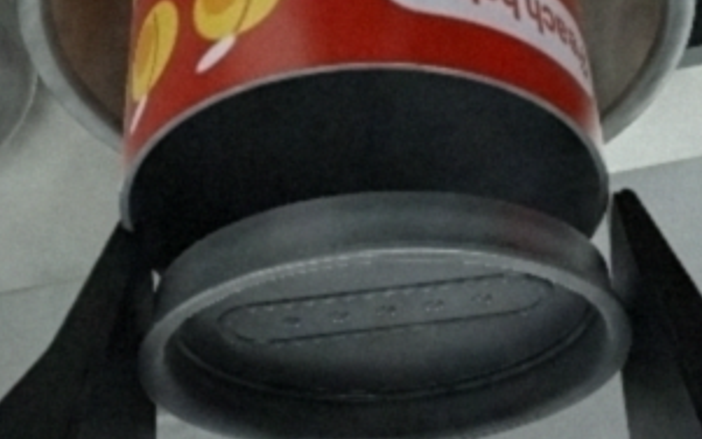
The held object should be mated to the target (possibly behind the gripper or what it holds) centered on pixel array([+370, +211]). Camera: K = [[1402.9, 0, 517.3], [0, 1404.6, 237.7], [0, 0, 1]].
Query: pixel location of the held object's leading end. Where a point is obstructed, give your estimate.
(385, 300)
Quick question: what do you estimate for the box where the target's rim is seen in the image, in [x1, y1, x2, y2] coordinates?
[129, 65, 598, 323]
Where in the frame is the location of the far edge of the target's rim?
(378, 323)
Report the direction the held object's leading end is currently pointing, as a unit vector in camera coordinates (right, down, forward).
[-0.10, -0.88, 0.47]
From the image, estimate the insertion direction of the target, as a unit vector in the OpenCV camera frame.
[-0.11, -0.85, 0.52]
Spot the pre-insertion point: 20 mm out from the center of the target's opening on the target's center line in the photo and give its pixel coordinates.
(378, 343)
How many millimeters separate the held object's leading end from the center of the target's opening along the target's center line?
9.0 mm
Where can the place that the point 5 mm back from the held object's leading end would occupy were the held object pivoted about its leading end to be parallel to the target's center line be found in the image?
(387, 332)
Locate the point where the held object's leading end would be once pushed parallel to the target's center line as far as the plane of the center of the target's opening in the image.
(381, 243)
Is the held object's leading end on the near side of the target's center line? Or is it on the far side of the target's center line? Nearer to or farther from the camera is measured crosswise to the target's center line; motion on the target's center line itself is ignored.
far side
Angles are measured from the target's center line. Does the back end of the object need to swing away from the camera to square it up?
No
